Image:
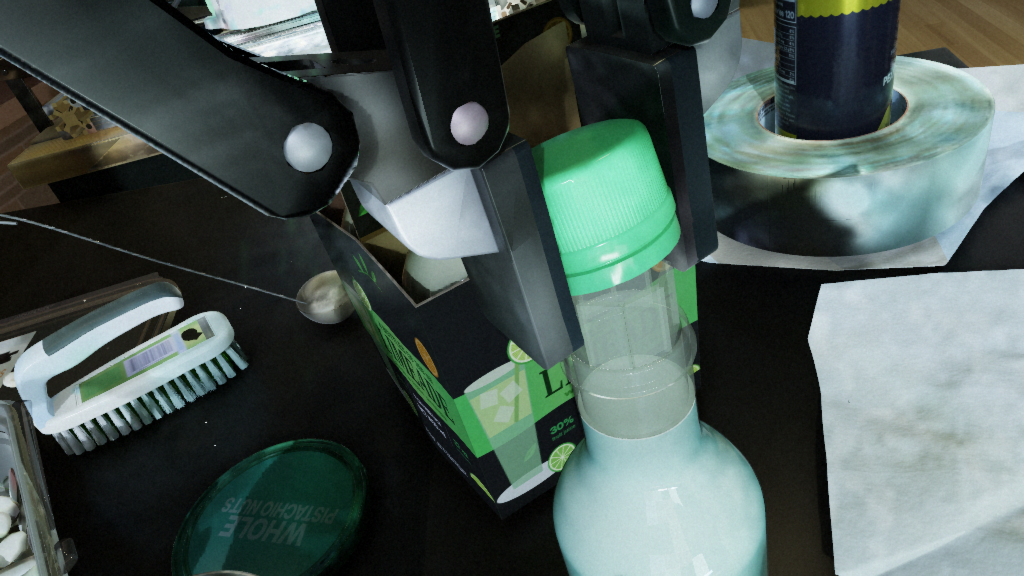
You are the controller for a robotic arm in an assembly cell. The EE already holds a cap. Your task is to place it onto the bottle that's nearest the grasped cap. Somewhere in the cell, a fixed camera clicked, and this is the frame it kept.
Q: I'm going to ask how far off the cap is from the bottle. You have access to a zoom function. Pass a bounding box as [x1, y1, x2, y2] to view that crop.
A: [450, 40, 820, 410]
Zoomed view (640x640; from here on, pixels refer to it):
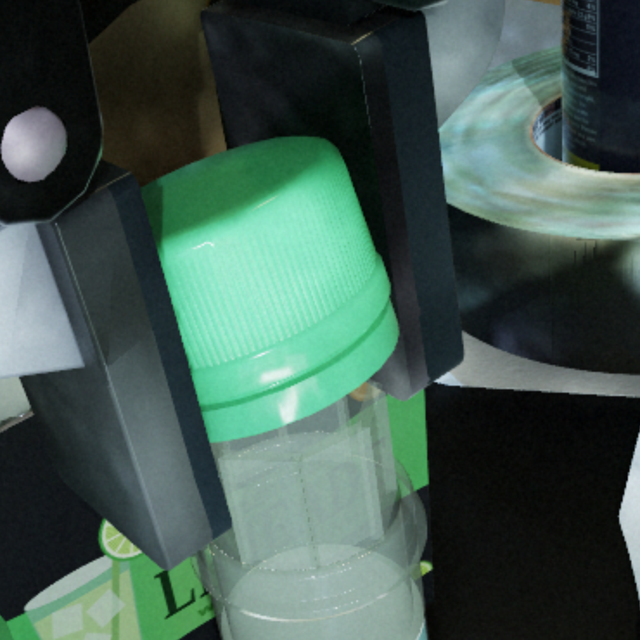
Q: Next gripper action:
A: Tilt the cap's upper end 10.0° right and 10.3° to the near side, pivoting on its leading end. Move the cap 6 mm to the far side. Then guide it straight on.
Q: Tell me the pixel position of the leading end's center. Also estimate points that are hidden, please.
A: (268, 370)
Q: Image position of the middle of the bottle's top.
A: (281, 400)
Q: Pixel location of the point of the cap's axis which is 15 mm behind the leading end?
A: (212, 227)
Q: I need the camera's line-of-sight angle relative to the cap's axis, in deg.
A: 66.6°
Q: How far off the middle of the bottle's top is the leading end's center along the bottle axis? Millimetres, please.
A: 8 mm
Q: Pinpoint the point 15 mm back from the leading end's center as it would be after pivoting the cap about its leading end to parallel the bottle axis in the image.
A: (242, 230)
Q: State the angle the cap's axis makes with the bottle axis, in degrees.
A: 14.3°
